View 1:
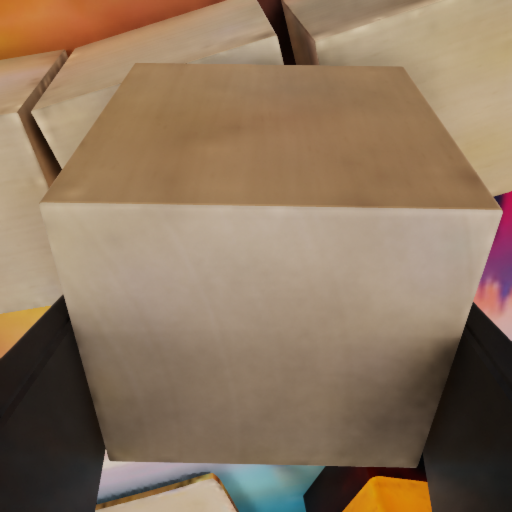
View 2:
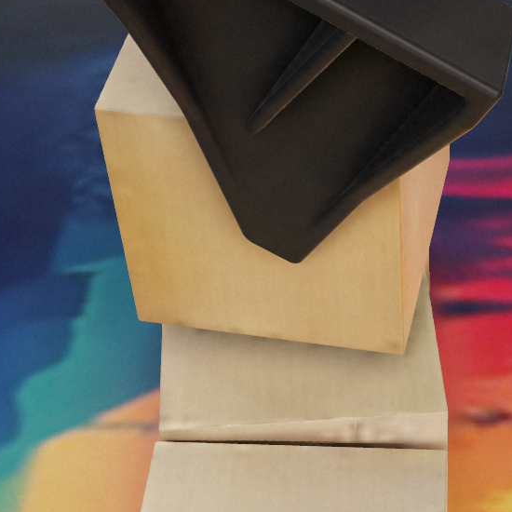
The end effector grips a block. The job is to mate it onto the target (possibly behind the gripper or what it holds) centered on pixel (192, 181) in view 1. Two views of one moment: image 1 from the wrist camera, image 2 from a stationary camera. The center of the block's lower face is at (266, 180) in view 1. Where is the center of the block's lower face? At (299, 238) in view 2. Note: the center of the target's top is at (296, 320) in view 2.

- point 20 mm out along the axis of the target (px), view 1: (193, 222)
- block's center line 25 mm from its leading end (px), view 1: (266, 237)
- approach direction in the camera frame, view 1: [-0.10, -0.58, 0.81]
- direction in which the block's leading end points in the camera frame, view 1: [0.02, -0.59, 0.81]
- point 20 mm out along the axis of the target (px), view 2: (290, 247)
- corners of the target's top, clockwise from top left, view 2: (163, 241), (419, 222), (449, 411), (156, 431)
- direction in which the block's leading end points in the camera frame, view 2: [0.10, 0.67, 0.73]
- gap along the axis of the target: 7.3 mm
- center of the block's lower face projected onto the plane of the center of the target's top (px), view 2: (301, 264)
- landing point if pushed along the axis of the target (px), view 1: (263, 167)

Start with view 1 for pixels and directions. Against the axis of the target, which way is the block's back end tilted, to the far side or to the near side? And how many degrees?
0 deg

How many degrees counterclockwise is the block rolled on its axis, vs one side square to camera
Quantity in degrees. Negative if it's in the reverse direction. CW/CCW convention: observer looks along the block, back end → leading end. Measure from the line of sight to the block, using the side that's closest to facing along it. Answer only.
-1

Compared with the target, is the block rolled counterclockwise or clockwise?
clockwise

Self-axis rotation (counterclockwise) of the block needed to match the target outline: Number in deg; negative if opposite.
+16

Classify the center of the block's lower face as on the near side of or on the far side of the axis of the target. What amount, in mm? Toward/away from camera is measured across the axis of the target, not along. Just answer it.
1.6 mm to the near side

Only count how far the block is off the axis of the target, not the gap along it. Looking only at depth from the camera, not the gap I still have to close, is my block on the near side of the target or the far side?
It's on the near side.

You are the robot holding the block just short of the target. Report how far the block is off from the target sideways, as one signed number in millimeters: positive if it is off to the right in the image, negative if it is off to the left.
+18.5 mm

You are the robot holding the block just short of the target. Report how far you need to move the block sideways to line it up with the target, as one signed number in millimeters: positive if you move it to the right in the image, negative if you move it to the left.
-18.5 mm

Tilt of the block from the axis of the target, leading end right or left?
right

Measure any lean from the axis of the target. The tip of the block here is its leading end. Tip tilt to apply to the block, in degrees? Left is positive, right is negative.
+7°

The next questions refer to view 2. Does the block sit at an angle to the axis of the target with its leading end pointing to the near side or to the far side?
far side

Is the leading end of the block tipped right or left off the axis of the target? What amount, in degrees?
1 deg right

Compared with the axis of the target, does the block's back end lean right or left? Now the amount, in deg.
1 deg left
